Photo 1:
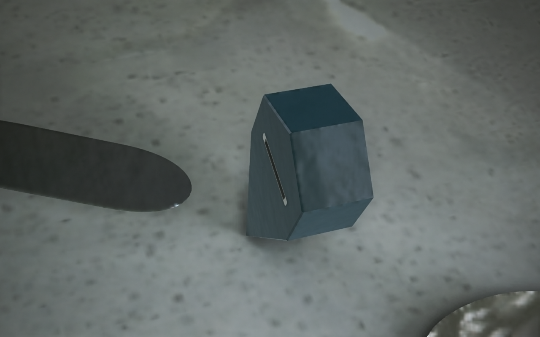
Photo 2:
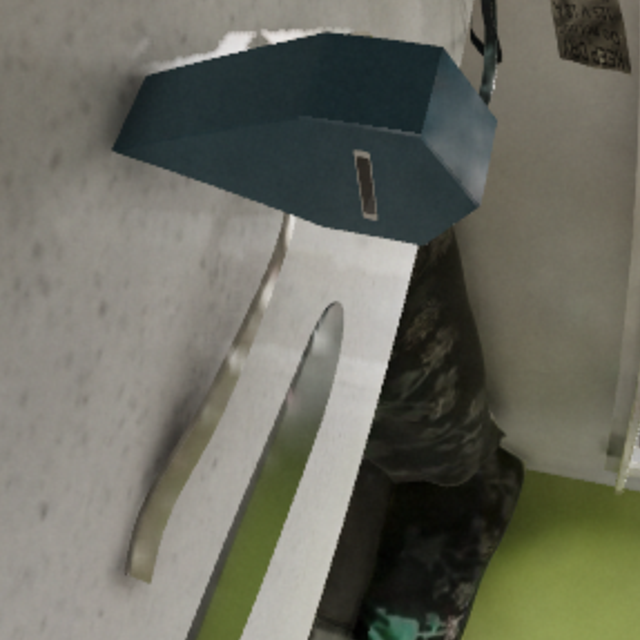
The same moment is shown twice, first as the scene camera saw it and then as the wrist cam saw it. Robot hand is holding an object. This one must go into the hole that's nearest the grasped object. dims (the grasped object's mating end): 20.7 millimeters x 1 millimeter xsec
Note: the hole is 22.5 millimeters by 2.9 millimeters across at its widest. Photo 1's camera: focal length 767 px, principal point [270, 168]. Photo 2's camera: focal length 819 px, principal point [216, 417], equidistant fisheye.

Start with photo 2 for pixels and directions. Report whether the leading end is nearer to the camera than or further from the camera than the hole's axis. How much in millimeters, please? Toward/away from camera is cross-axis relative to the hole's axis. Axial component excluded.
Further, 2.3 mm
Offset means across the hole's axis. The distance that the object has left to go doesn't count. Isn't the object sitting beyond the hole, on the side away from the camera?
Yes
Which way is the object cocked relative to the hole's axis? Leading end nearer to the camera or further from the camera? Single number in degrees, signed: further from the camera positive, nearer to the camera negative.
24
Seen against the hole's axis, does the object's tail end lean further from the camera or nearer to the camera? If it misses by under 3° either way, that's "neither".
Nearer
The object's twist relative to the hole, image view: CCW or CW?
CCW
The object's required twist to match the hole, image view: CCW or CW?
CW
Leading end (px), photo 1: [191, 190]
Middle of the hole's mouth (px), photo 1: [274, 168]
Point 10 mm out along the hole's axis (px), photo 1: [246, 174]
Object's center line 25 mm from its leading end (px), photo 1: [113, 174]
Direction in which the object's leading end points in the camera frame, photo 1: [0.97, 0.20, 0.14]
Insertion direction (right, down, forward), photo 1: [0.94, -0.18, 0.28]
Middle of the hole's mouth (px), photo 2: [366, 187]
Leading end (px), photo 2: [342, 313]
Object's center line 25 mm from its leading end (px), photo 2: [309, 400]
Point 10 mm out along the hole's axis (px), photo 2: [355, 225]
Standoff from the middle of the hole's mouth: 29.6 mm
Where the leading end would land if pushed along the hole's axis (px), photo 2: [375, 195]
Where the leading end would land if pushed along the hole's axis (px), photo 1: [278, 173]
